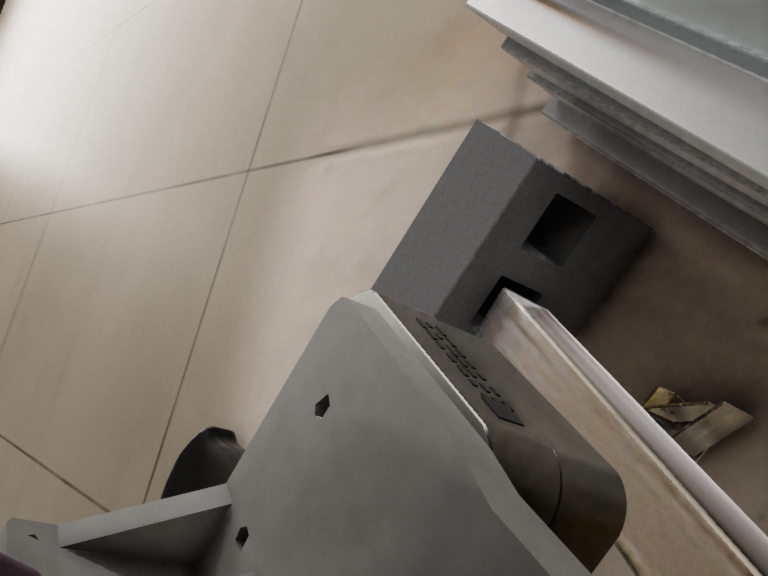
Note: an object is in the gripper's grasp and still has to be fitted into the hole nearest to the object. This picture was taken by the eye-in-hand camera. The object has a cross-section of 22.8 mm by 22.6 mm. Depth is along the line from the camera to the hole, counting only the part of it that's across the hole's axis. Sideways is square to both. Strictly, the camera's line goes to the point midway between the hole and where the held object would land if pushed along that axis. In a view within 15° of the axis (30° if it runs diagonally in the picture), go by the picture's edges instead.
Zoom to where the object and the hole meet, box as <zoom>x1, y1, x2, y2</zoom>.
<zoom>420, 210, 650, 440</zoom>
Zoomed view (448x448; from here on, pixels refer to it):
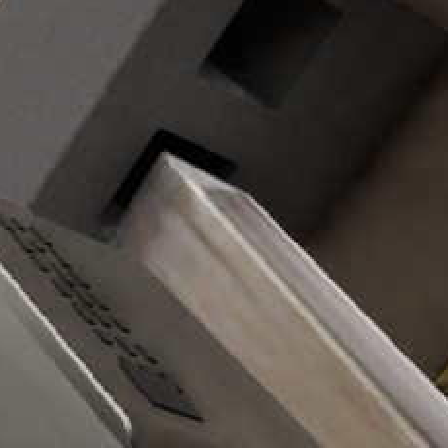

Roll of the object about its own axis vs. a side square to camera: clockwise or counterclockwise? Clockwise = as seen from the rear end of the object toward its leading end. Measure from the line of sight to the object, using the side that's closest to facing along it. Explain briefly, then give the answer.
Across its leading end, its midline runs from [149, 266] to [208, 173]
Square to the camera, that would run from [135, 254] to [222, 185]
So it's rolled about 21° counterclockwise
So: counterclockwise

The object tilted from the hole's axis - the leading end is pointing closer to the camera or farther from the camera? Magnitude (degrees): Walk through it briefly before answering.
Leading end at [179, 220]
50 mm back along its center line: [261, 322]
If it were straight, that would be at [322, 363]
The difference has a component of 58.7 px closer to the camera
At about 3.53 px/mm, that's 58.7 / 3.53 = 16.6 mm
Its rear end leans asin(16.6 / 50) = 19° that way, so its leading end points farther from the camera
So: farther, 19°

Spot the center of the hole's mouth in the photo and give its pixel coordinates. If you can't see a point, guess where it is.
[166, 196]

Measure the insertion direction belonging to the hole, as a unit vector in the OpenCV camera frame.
[-0.40, -0.48, 0.78]

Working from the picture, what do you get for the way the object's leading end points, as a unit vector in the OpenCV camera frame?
[-0.14, -0.32, 0.94]

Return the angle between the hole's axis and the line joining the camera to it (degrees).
46°

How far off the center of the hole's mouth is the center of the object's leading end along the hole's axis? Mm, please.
7.5 mm

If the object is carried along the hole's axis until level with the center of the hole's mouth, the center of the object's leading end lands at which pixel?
[160, 201]

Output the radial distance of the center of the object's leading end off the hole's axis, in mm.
1.7 mm

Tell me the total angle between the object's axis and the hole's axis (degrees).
20°
